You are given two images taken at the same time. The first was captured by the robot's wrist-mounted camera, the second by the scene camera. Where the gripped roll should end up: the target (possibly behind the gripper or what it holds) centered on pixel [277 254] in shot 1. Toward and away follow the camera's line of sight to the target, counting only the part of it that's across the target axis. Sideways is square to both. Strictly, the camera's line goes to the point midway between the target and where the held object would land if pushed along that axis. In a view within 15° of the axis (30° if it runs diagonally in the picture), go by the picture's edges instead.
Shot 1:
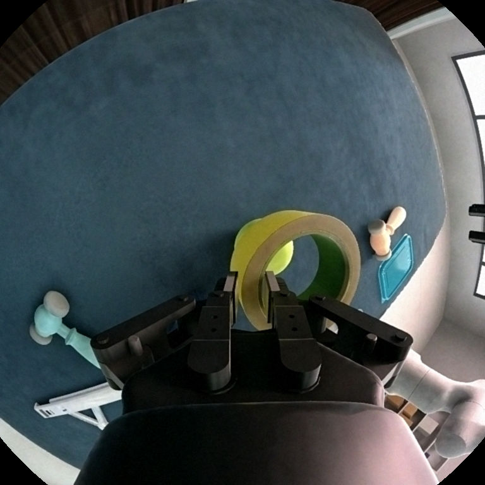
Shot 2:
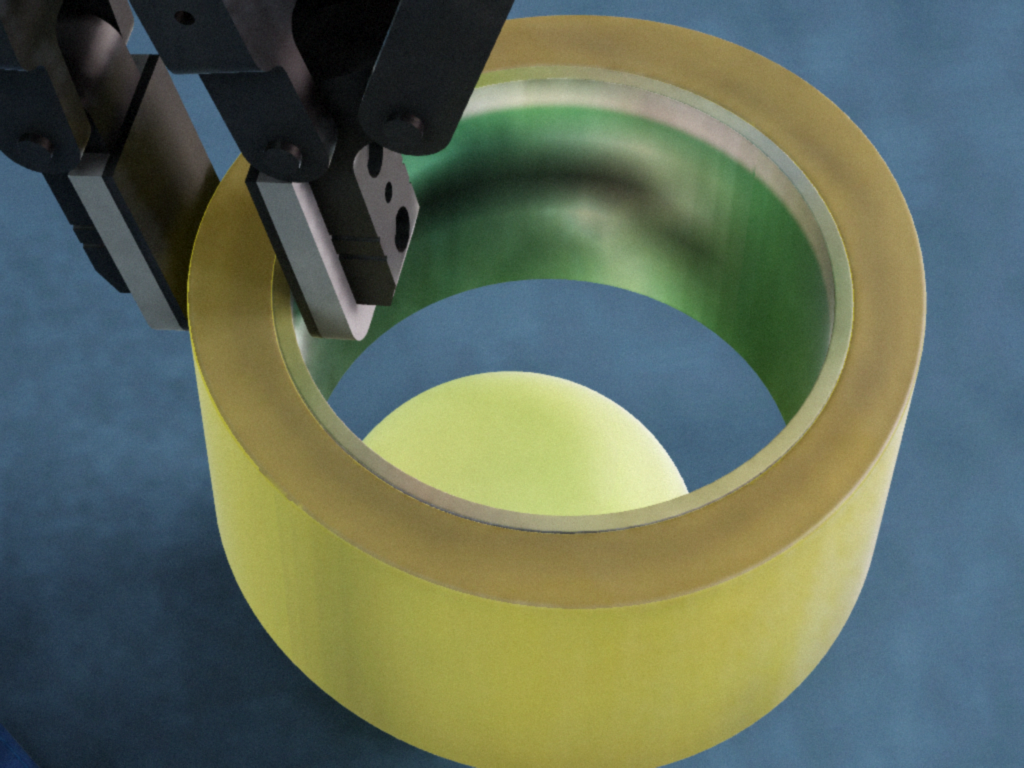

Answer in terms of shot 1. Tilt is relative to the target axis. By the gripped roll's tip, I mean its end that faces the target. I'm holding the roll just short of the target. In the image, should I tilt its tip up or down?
Down

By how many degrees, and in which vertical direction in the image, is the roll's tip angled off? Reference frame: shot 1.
4° up

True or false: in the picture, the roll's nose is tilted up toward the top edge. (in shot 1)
True

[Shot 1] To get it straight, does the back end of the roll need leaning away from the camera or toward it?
Away from the camera

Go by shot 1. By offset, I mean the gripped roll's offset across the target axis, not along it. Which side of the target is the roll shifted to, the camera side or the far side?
The far side, 5.4 mm.

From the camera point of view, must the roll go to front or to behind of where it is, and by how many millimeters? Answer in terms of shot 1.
To front, 5.4 mm

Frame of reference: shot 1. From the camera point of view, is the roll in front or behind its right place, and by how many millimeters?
Behind, 5.4 mm

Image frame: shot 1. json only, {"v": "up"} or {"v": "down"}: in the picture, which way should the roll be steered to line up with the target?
{"v": "up"}

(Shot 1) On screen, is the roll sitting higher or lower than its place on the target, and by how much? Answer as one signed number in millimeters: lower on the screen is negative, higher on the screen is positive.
-5.6 mm

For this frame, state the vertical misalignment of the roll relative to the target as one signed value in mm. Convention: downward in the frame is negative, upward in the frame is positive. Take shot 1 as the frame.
-5.6 mm
